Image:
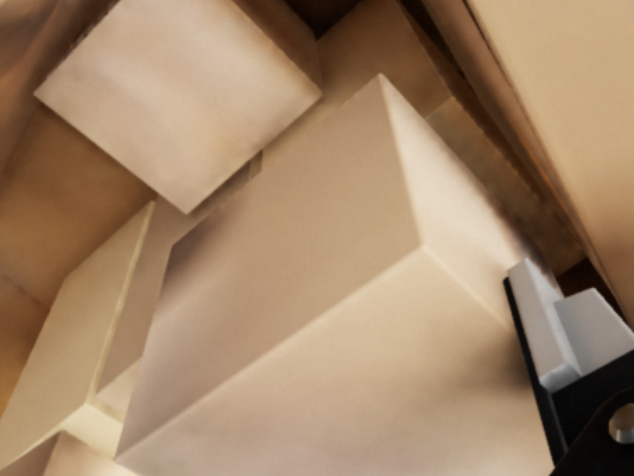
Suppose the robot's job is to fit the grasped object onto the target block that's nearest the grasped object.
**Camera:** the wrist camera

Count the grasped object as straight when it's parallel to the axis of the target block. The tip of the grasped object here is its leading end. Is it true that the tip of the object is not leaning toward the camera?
No
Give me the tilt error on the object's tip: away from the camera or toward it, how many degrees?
Toward the camera, 2°
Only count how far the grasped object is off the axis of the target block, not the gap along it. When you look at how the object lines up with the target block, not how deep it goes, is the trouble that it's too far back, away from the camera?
No
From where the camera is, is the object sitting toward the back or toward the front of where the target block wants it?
front
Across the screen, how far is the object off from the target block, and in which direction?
14.3 mm to the left
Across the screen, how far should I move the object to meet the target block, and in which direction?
14.3 mm to the right
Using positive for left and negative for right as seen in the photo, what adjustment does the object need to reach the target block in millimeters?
-14.3 mm
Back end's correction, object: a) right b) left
a
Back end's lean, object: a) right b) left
b
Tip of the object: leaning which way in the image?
Right
